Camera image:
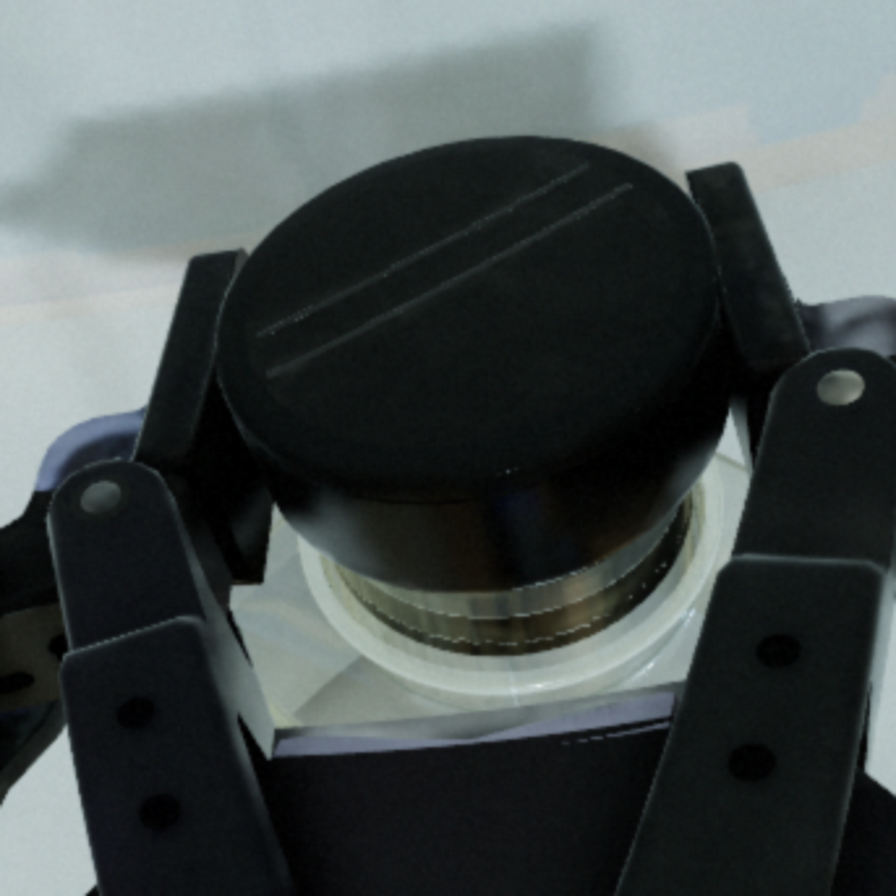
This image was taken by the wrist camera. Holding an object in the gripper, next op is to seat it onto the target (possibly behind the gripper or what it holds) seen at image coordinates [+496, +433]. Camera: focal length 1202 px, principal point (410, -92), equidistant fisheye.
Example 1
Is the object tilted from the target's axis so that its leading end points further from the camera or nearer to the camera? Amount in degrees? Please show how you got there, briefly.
If it were straight, the object would be seen about 40° from end-on
It's seen about 44° from end-on
Its tail end leans 44 - 40 = 4° further from the camera, so its leading end points nearer to the camera
Final answer: 4 deg nearer
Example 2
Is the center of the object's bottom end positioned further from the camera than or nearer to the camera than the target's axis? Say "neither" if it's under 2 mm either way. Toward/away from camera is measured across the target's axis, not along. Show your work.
Leading end at (492, 401), target at (496, 433)
Gap along the axis ≈ 9.2 mm
Pushed straight on, it lands at (499, 449)
Its miss has a component of 15.8 px nearer to the camera
Scale that way ≈ 6.29 px/mm
Offset = 15.8 / 6.29 = 2.5 mm
Final answer: nearer
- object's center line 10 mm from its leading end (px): (475, 342)
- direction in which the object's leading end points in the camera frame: [0.22, 0.90, 0.38]
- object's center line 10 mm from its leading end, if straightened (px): (482, 344)
